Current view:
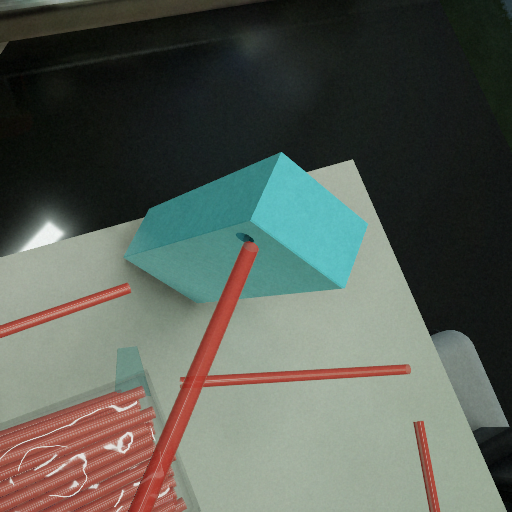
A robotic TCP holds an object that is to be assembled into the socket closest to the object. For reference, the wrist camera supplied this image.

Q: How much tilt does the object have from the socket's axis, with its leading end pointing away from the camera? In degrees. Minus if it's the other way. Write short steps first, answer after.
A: If it were straight, the object would be seen about 67° from end-on
It's seen about 56° from end-on
Its back end leans 67 - 56 = 11° nearer to the camera, so its leading end points further from the camera
Answer: 11

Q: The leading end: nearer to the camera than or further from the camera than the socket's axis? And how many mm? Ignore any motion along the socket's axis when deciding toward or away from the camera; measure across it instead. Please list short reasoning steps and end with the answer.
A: Leading end at (250, 246), socket at (245, 238)
Gap along the axis ≈ 6.0 mm
Pushed straight in, it lands at (257, 231)
Its miss has a component of 11.3 px nearer to the camera
Scale that way ≈ 1.2 px/mm
Offset = 11.3 / 1.2 = 9.4 mm
Answer: Nearer, 9.4 mm

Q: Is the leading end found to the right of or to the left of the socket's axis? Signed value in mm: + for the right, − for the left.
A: 3.0

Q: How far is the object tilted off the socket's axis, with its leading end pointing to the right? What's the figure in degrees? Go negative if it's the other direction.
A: -1
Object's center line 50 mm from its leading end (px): (193, 384)
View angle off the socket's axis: 67°
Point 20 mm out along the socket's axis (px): (222, 288)
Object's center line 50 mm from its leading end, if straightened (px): (186, 390)
